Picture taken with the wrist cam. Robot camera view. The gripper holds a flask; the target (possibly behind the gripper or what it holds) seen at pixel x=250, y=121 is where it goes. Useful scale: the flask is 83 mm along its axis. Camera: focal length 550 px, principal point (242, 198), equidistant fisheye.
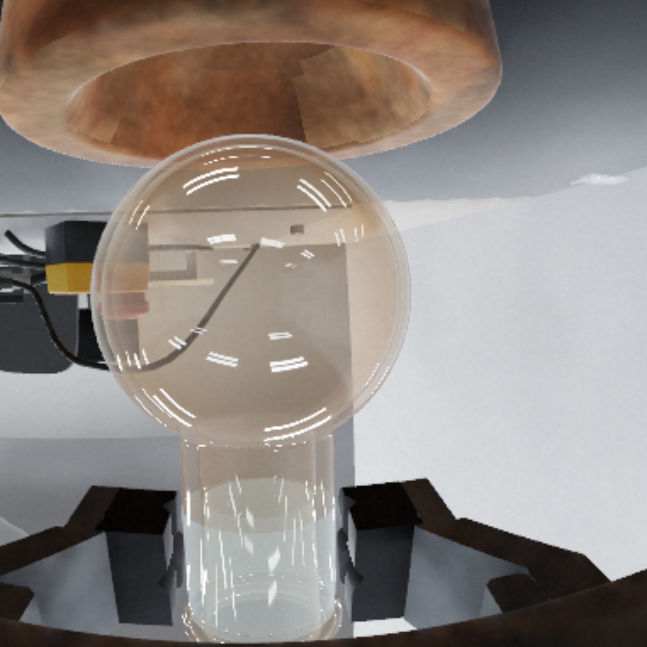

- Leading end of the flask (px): (245, 140)
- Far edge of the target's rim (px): (251, 160)
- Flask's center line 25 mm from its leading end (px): (250, 298)
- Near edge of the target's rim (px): (247, 45)
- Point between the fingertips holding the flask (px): (260, 521)
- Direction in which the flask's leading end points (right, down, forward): [-0.03, -0.99, 0.17]
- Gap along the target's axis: 2 mm
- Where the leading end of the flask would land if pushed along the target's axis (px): (244, 125)

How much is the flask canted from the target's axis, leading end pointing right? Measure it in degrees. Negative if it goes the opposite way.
+1

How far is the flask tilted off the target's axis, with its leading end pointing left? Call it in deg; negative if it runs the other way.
-1

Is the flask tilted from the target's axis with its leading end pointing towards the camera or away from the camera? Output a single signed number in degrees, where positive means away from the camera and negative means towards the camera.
+1

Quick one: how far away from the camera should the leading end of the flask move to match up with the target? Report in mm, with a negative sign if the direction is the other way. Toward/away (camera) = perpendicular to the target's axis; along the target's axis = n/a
-2
